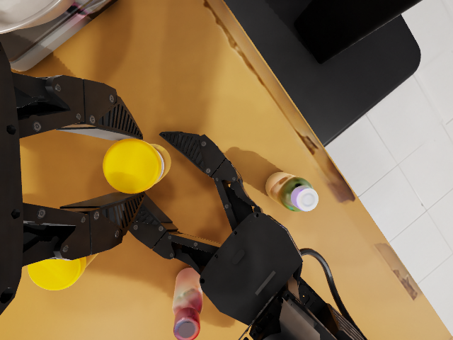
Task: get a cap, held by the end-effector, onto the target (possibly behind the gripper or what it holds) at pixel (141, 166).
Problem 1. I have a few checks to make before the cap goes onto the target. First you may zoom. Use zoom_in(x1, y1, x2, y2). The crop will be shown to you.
zoom_in(80, 110, 180, 210)
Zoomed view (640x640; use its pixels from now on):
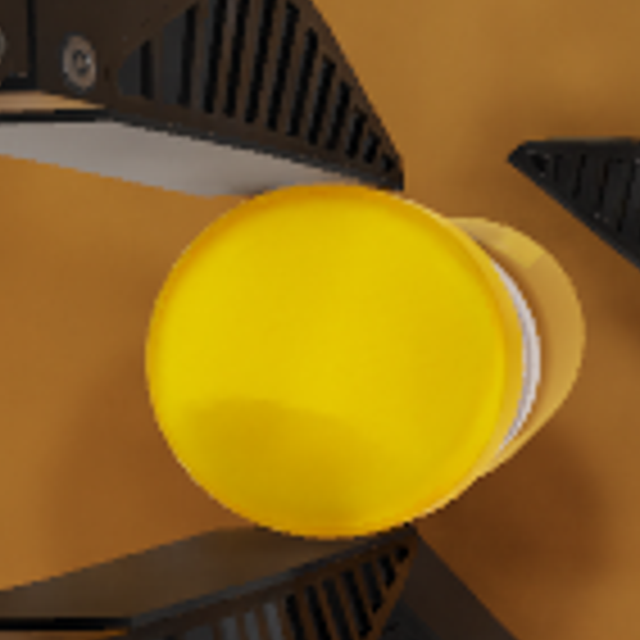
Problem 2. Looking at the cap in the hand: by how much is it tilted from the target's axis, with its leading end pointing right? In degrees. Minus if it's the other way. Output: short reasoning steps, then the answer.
Leading end at [355, 360]
10 mm back along its center line: [329, 360]
If it were straight, that would be at [336, 367]
The difference has a component of 6.1 px left
At about 8.24 px/mm, that's 6.1 / 8.24 = 0.7 mm
Its back end leans asin(0.7 / 10) = 4° that way, so its leading end points right
Answer: 4
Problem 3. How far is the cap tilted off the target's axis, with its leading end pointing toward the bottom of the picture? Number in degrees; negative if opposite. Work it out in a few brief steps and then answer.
Leading end at [355, 360]
10 mm back along its center line: [329, 360]
If it were straight, that would be at [336, 367]
The difference has a component of 6.4 px toward the top of the picture
At about 7.87 px/mm, that's 6.4 / 7.87 = 0.8 mm
Its back end leans asin(0.8 / 10) = 5° that way, so its leading end points toward the bottom of the picture
Answer: 5
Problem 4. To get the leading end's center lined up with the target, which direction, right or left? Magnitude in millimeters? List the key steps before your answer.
Leading end at [355, 360], target at [392, 363]
Gap along the axis ≈ 14.0 mm
Pushed straight on, it lands at [380, 352]
Its miss has a component of 12.3 px left
Scale that way ≈ 7.29 px/mm
Offset = 12.3 / 7.29 = 1.7 mm
Answer: right, 1.7 mm
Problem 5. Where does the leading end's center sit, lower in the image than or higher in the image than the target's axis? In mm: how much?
higher, 1.6 mm
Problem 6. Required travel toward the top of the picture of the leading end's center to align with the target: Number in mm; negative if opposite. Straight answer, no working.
-1.6
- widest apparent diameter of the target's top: 286 px
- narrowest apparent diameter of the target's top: 268 px
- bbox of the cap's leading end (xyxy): [182, 191, 526, 528]
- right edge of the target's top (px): [533, 361]
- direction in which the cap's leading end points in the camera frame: [-0.06, -0.02, 1.00]
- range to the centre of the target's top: 22.9 cm
